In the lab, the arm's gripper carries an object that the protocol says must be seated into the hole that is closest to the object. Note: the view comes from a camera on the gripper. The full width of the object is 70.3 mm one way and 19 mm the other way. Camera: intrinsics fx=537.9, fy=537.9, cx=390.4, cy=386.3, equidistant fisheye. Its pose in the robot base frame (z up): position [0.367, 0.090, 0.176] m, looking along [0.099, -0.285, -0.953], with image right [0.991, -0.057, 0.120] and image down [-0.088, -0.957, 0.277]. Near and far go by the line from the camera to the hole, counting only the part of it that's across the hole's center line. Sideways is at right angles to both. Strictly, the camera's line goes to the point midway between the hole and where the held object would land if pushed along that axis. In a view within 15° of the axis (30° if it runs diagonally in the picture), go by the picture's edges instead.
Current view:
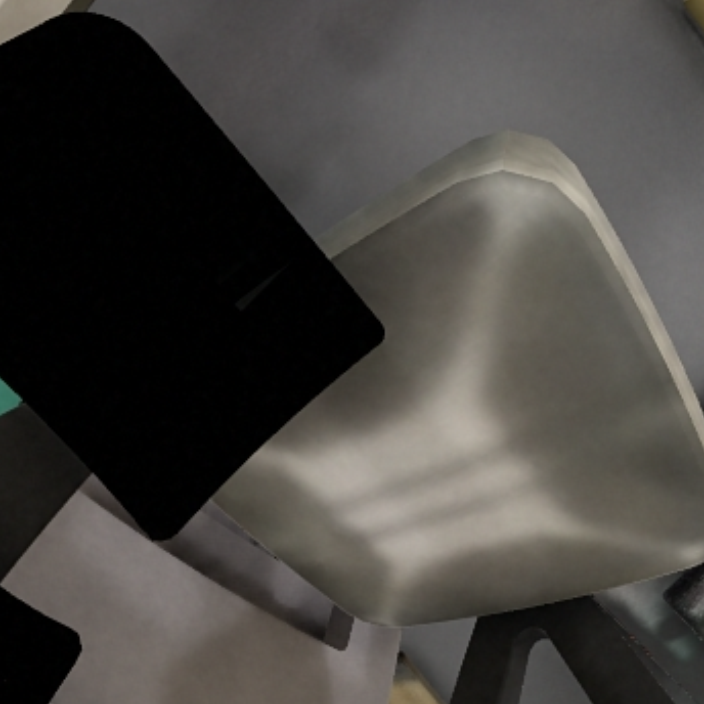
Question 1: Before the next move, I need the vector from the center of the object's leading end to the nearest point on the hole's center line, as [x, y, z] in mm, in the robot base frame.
[-2.6, 1.3, 1.7]
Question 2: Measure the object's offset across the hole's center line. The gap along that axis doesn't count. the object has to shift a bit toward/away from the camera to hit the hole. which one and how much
toward, 3 mm
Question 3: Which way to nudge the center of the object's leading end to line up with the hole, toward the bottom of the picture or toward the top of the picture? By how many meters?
0.002 m up
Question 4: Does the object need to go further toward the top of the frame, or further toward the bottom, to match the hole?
Further toward the top
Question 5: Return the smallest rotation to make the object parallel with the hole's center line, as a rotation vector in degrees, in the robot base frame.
[-8, -1, 13]
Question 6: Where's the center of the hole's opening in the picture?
(221, 536)
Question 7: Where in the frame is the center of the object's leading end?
(271, 504)
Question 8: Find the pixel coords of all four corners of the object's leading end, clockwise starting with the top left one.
(180, 360), (379, 555), (358, 625), (126, 427)
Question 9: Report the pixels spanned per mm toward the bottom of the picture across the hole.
4.7
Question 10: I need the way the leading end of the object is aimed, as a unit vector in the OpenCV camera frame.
[-0.78, 0.36, 0.52]
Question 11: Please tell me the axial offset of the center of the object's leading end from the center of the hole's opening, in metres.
0.016
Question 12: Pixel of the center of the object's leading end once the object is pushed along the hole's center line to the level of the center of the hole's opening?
(235, 536)
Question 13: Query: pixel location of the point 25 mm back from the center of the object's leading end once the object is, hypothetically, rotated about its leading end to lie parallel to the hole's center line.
(345, 439)
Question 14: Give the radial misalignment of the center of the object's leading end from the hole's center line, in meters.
0.003
